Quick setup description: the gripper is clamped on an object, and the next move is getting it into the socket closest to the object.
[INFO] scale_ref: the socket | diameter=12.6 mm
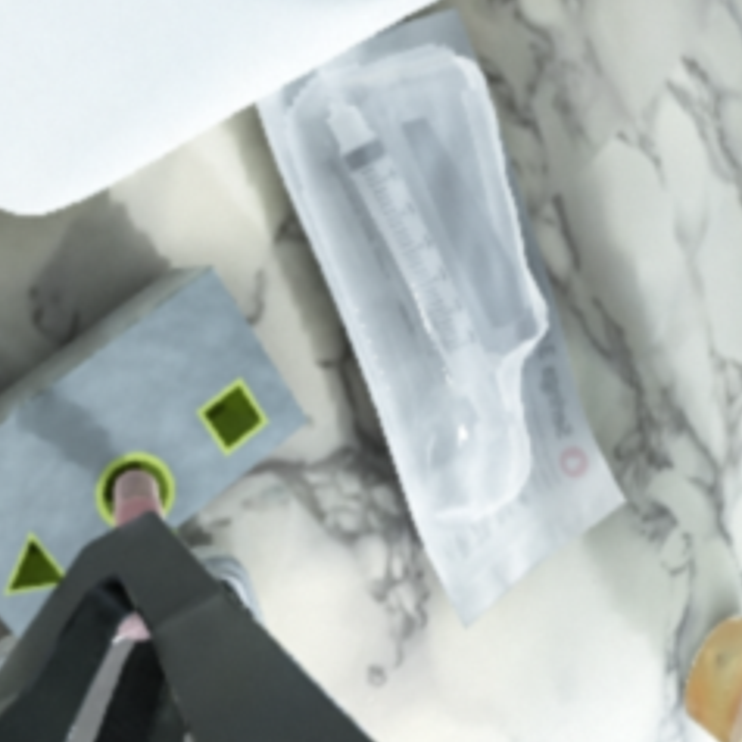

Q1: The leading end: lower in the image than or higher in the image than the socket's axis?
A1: higher

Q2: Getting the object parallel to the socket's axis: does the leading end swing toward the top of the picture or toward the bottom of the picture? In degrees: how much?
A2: down, 18 degrees

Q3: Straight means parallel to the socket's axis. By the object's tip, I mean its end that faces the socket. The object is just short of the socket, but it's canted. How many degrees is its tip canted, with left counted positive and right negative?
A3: -12°

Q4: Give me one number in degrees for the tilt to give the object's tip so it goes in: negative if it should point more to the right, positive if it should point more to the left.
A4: +12°

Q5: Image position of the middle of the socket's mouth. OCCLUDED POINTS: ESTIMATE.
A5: (135, 493)

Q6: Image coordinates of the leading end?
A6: (135, 488)

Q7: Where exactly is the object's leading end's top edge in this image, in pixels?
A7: (136, 469)

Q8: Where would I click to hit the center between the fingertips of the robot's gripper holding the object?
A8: (161, 568)

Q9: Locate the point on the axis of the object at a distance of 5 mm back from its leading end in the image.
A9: (137, 503)

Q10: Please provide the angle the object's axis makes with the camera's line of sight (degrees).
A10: 32 degrees

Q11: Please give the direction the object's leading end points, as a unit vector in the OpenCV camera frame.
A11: [-0.09, -0.43, 0.90]

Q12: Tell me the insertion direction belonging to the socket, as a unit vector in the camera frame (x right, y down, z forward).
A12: [-0.32, -0.13, 0.94]

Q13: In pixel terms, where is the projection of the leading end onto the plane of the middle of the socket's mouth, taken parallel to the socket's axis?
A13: (131, 484)
